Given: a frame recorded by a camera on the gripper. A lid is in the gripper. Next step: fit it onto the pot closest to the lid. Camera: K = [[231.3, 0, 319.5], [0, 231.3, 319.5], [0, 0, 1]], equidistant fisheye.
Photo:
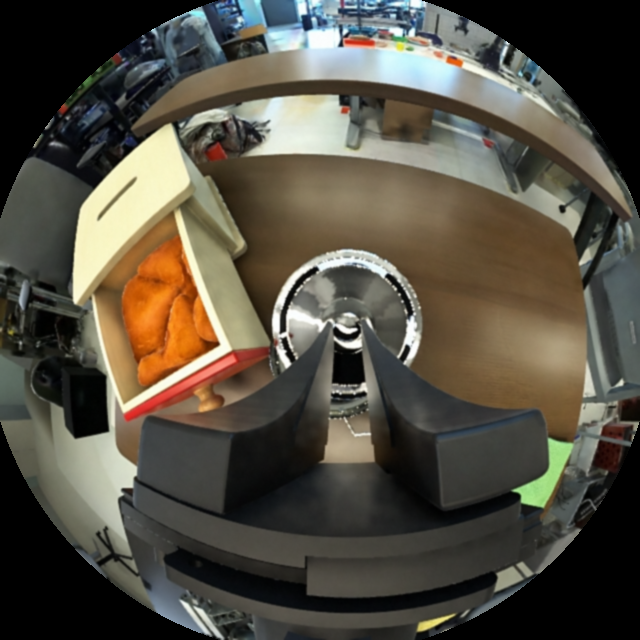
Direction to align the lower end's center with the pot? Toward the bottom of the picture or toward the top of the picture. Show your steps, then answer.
Lower end at (347, 326), pot at (334, 352)
Gap along the axis ≈ 22.9 mm
Pushed straight on, it lands at (346, 331)
Its miss has a component of 21.4 px toward the top of the picture
Scale that way ≈ 1.35 px/mm
Offset = 21.4 / 1.35 = 15.9 mm
=> Down
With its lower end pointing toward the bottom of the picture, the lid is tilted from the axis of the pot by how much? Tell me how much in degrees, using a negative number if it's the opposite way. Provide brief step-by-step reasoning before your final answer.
Lower end at (347, 326)
10 mm back along its center line: (346, 327)
If it were straight, that would be at (347, 324)
The difference has a component of 3.7 px toward the bottom of the picture
At about 1.64 px/mm, that's 3.7 / 1.64 = 2.3 mm
Its top leans asin(2.3 / 10) = 13° that way, so its lower end points toward the top of the picture
=> -13
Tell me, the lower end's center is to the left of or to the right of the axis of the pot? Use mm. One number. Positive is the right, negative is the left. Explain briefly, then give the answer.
Lower end at (347, 326), pot at (334, 352)
Gap along the axis ≈ 22.9 mm
Pushed straight on, it lands at (346, 331)
Its miss has a component of 12.0 px to the right
Scale that way ≈ 1.35 px/mm
Offset = 12.0 / 1.35 = 8.9 mm
=> 8.9
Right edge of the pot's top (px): (401, 351)
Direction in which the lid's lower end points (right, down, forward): [0.13, -0.05, 0.99]
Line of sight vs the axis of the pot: 3°
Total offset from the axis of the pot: 18.2 mm
